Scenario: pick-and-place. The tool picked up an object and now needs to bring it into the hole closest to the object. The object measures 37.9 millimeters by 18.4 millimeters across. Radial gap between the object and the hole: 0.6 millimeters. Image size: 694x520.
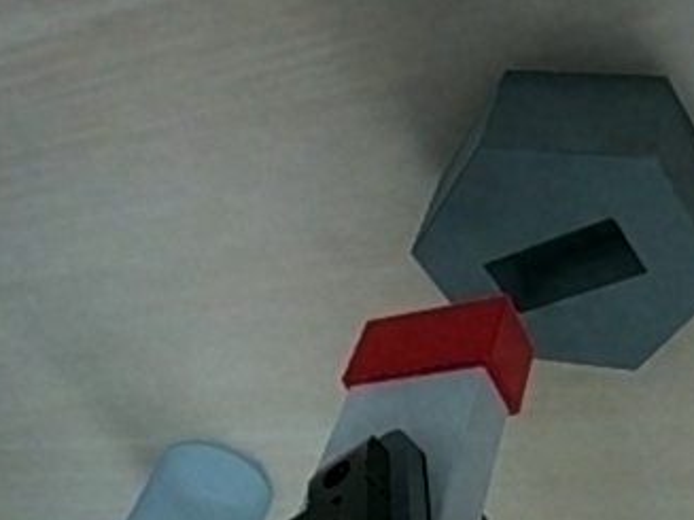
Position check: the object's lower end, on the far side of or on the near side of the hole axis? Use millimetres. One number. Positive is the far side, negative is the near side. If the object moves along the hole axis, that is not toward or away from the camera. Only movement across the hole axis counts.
-0.9
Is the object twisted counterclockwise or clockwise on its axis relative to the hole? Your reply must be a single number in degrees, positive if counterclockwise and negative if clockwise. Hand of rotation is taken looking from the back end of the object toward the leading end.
-9
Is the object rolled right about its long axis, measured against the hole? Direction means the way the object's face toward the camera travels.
yes
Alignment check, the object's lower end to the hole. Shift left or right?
right
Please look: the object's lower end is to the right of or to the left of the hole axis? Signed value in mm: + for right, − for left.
-23.0
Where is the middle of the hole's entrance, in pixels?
[563, 268]
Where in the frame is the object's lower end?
[449, 334]
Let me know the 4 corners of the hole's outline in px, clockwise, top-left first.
[481, 264], [612, 216], [648, 272], [519, 314]
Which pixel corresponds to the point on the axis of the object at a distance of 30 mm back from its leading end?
[418, 428]
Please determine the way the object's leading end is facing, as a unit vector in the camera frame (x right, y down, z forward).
[0.25, -0.68, 0.69]
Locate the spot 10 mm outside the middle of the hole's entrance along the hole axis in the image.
[557, 293]
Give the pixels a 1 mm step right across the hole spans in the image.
3.8
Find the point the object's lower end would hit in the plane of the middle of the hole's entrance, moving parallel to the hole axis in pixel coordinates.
[479, 243]
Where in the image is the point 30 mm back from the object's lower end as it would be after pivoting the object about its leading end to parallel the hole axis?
[418, 429]
